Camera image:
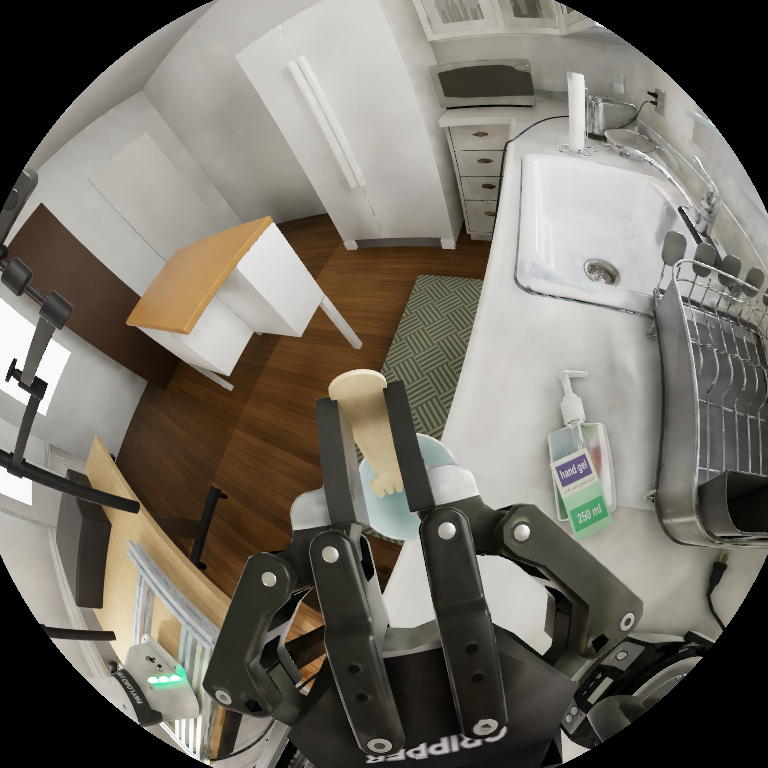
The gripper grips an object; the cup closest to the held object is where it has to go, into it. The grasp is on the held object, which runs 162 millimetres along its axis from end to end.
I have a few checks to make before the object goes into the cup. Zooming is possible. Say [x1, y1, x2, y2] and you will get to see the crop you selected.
[300, 400, 500, 600]
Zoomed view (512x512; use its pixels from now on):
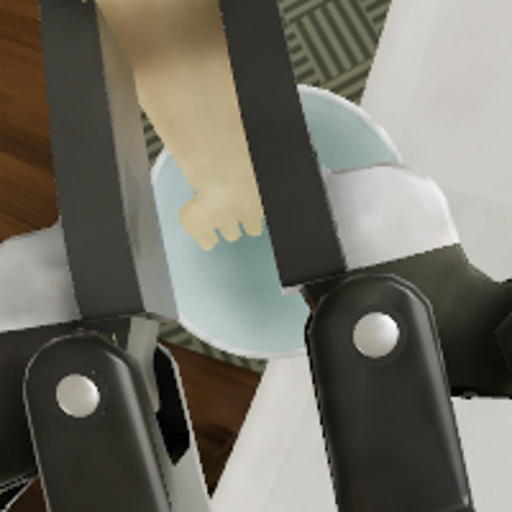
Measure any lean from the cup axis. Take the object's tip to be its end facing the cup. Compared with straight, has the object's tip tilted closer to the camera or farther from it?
Farther from the camera.
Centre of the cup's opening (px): (269, 218)
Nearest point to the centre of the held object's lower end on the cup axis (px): (266, 216)
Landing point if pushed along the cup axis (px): (249, 239)
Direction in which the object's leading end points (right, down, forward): [0.11, 0.54, 0.84]
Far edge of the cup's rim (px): (155, 171)
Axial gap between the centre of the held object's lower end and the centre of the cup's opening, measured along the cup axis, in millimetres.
Hard to tell from this far: probably 0 to 15 mm. A closer look would settle it.
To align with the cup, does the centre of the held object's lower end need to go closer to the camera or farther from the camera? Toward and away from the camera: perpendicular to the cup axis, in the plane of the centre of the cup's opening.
Closer
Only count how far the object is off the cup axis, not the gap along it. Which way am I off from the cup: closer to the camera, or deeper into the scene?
Deeper into the scene.
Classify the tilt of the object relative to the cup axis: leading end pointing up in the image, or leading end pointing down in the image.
Down
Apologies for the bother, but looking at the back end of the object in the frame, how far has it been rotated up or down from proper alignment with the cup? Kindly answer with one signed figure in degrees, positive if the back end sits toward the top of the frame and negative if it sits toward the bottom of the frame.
+9.6°
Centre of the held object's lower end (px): (244, 237)
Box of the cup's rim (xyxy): [144, 88, 406, 351]
